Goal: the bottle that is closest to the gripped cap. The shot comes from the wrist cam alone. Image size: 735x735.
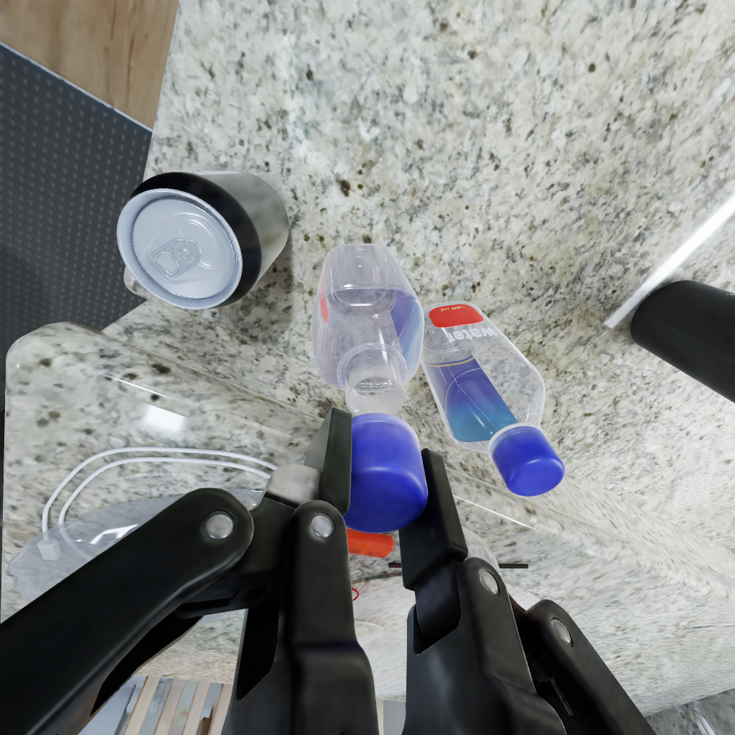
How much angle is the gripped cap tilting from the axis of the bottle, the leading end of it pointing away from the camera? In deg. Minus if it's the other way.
3

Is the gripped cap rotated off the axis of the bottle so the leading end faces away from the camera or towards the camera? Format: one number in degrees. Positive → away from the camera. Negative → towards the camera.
3

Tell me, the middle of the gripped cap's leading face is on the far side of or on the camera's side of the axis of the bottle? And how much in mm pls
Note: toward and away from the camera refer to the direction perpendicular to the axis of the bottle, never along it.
0 mm
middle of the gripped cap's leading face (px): (374, 447)
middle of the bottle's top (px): (375, 398)
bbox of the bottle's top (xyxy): [345, 373, 405, 421]
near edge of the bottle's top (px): (372, 373)
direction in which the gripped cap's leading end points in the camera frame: [-0.01, -0.48, 0.88]
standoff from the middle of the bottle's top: 27 mm
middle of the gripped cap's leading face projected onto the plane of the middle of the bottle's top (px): (370, 399)
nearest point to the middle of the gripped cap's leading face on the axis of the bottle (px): (381, 446)
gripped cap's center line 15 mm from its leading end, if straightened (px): (378, 483)
